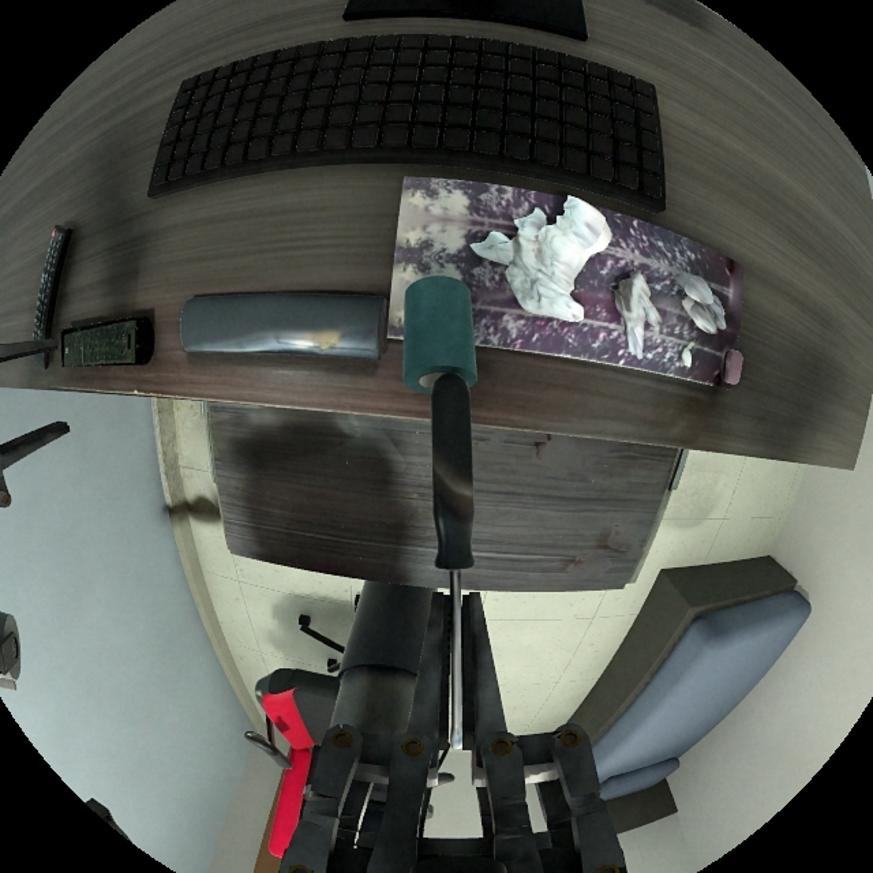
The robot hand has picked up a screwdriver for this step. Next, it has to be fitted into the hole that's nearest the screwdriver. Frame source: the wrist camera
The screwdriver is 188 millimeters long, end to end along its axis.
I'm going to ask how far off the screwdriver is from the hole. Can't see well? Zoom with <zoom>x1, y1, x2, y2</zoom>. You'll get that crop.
<zoom>320, 320, 550, 550</zoom>
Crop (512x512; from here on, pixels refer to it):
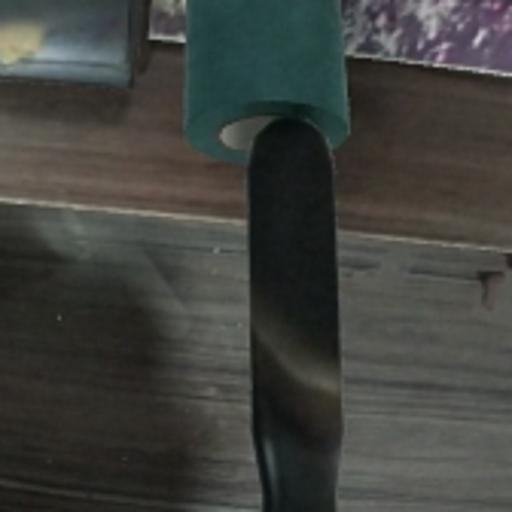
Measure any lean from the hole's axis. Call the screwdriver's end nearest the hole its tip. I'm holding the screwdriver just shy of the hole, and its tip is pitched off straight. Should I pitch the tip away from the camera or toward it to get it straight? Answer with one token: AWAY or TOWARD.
AWAY
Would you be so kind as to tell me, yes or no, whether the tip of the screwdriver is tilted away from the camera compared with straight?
No
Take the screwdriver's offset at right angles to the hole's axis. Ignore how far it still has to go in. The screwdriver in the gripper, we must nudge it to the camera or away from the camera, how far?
Away from the camera, 8.3 mm.
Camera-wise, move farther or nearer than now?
Farther
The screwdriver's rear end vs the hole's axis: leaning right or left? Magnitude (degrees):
0°
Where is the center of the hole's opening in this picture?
(267, 135)
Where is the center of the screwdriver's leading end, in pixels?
(288, 120)
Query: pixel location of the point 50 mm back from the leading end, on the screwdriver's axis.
(295, 359)
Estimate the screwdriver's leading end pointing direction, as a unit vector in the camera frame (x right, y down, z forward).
[-0.02, -0.98, 0.20]
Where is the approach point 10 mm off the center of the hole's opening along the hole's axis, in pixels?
(268, 178)
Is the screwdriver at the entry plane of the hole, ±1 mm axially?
yes
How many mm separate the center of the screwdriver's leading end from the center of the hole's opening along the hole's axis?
0.1 mm
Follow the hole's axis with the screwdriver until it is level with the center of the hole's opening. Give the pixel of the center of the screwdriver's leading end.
(288, 119)
